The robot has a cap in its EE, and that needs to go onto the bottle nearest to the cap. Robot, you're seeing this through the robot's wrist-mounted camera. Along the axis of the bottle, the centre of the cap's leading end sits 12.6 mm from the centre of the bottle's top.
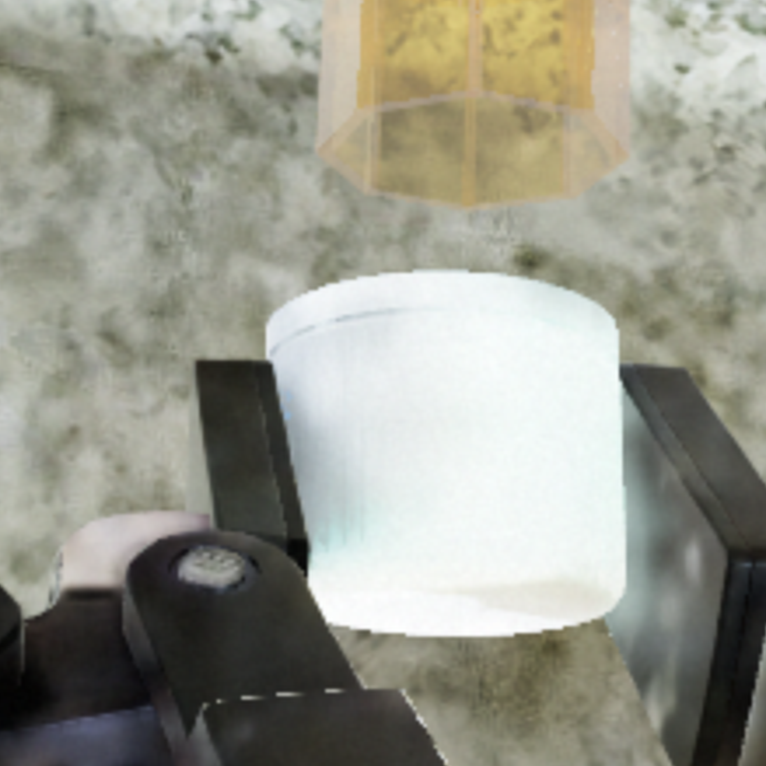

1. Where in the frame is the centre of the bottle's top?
[470, 156]
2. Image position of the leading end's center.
[438, 335]
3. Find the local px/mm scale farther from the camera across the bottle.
4.5
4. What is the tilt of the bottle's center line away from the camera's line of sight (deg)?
67
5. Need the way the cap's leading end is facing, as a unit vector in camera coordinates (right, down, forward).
[0.06, -0.93, 0.36]
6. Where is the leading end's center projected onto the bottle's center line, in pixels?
[468, 293]
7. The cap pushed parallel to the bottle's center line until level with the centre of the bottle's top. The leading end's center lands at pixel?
[441, 206]
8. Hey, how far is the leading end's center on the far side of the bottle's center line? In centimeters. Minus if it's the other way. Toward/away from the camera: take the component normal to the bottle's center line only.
1.21
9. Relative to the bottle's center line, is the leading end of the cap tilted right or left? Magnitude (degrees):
1° left
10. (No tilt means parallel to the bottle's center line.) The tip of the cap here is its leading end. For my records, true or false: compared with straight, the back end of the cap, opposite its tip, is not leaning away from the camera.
True
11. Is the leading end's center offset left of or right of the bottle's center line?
left
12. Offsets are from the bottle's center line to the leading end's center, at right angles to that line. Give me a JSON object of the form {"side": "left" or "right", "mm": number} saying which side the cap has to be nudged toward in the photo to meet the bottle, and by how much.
{"side": "right", "mm": 2.5}
